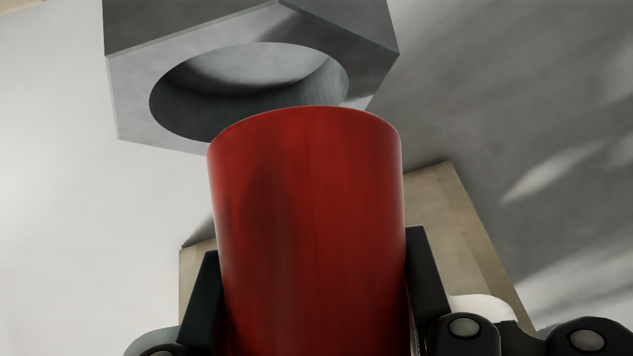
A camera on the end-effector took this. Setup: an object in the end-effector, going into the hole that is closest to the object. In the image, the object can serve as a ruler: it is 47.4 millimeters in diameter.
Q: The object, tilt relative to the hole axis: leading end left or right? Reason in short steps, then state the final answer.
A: Leading end at (303, 148)
30 mm back along its center line: (314, 268)
If it were straight, that would be at (324, 267)
The difference has a component of 10.1 px left
At about 4.37 px/mm, that's 10.1 / 4.37 = 2.3 mm
Its back end leans asin(2.3 / 30) = 4° that way, so its leading end points right
So: Right
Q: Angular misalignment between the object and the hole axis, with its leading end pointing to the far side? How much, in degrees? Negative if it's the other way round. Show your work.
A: If it were straight, the object would be seen about 66° from end-on
It's seen about 66° from end-on
Its back end leans 66 - 66 = 0°
So: 0
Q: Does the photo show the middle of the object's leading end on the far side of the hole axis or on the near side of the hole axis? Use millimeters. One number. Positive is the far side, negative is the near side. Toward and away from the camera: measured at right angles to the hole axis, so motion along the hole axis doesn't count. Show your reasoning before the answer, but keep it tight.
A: Leading end at (303, 148), hole at (251, 100)
Gap along the axis ≈ 19.8 mm
Pushed straight in, it lands at (291, 79)
Its miss has a component of 14.9 px to the near side
Scale that way ≈ 1.9 px/mm
Offset = 14.9 / 1.9 = 7.8 mm
So: -7.8
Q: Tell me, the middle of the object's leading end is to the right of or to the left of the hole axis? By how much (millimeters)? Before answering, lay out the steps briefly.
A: Leading end at (303, 148), hole at (251, 100)
Gap along the axis ≈ 19.8 mm
Pushed straight in, it lands at (291, 79)
Its miss has a component of 42.7 px right
Scale that way ≈ 3.78 px/mm
Offset = 42.7 / 3.78 = 11.3 mm
So: Right, 11.3 mm
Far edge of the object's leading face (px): (305, 182)
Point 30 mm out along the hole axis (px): (266, 204)
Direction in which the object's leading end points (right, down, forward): [-0.09, -0.93, 0.36]
